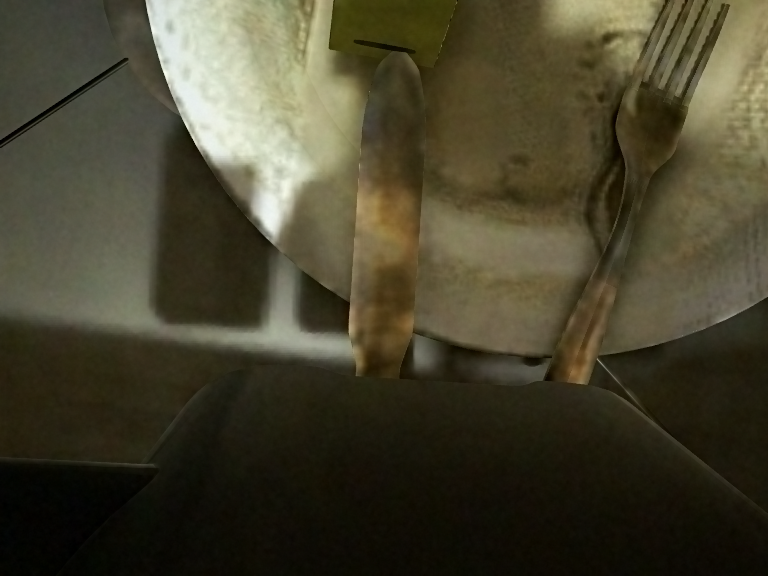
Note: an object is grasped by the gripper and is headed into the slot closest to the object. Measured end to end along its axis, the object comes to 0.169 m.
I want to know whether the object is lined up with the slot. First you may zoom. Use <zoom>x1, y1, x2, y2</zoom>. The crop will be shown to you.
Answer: <zoom>290, 0, 610, 320</zoom>
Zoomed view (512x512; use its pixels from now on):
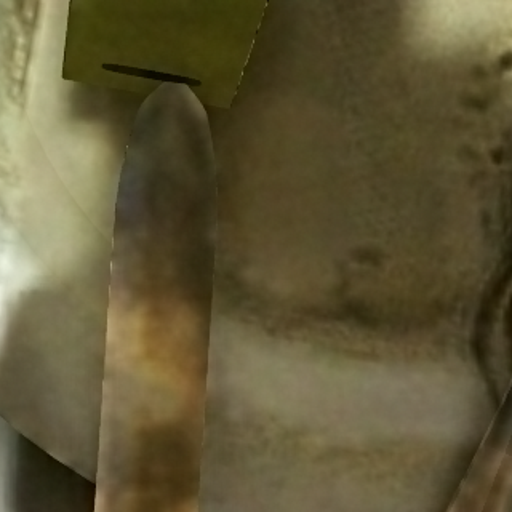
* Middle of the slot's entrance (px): (151, 74)
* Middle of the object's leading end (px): (175, 83)
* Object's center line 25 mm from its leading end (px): (164, 227)
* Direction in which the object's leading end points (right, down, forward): [0.08, -1.00, 0.01]
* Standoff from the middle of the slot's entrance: 11 mm
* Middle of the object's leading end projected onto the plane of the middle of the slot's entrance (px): (179, 35)
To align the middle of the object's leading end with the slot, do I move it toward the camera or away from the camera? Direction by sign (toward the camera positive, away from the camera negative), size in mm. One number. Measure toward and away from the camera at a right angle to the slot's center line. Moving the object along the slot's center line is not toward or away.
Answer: -10
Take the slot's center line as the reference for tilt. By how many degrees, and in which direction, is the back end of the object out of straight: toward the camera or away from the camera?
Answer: 21°, away from the camera
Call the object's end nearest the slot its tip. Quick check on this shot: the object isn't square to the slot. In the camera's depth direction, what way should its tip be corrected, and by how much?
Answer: Away from the camera, 21°
